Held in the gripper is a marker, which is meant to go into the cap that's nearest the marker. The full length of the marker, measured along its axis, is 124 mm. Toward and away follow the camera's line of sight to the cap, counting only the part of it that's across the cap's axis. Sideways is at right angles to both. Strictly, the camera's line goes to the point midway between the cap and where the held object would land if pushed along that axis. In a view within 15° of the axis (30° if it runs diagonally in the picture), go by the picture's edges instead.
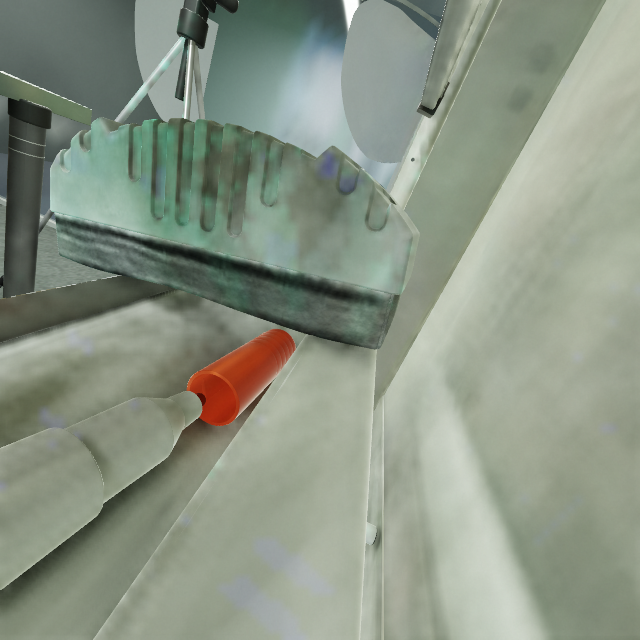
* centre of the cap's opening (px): (212, 398)
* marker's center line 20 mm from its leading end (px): (128, 440)
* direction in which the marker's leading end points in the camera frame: [0.35, -0.17, 0.92]
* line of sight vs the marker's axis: 47.5 degrees
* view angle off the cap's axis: 45.2 degrees
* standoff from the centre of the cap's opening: 3.3 mm
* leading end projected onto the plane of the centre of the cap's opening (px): (211, 391)
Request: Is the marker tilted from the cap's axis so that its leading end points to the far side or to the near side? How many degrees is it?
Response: near side, 0.9 degrees
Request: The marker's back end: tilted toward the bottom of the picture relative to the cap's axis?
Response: no
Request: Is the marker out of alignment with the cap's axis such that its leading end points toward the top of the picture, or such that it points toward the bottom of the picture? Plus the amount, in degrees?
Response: down, 5.6 degrees
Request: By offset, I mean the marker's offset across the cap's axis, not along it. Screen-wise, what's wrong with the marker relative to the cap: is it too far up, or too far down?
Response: It's too far up on the screen.
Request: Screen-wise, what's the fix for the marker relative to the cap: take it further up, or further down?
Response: Take it further down on the screen.
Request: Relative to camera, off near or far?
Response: Near
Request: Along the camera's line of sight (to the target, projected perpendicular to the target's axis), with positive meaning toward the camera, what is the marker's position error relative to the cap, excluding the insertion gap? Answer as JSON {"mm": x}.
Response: {"mm": 1.2}
